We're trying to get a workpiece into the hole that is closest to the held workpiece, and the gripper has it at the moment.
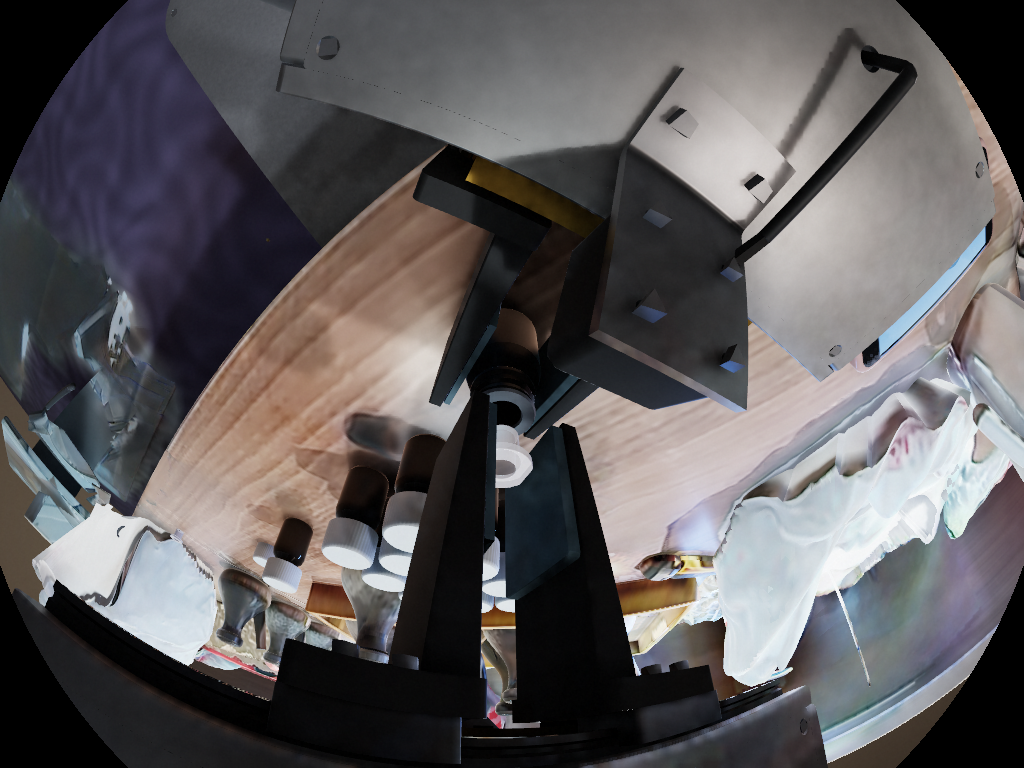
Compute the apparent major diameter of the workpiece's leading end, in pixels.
35 px
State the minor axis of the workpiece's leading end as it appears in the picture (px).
24 px
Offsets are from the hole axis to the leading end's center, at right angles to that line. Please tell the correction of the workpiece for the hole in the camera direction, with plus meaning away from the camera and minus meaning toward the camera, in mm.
-6.0 mm
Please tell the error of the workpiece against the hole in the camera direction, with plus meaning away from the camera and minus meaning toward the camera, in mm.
+6.0 mm
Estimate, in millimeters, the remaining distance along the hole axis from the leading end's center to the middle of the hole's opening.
2.4 mm
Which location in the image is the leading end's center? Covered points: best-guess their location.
(501, 436)
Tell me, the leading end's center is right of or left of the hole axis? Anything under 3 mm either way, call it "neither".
neither
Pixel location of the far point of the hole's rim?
(502, 429)
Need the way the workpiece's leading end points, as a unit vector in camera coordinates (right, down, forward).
[-0.01, -0.61, 0.79]
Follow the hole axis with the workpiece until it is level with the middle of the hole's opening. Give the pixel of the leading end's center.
(501, 431)
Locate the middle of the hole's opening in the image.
(502, 416)
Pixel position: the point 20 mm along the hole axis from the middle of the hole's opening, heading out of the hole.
(501, 470)
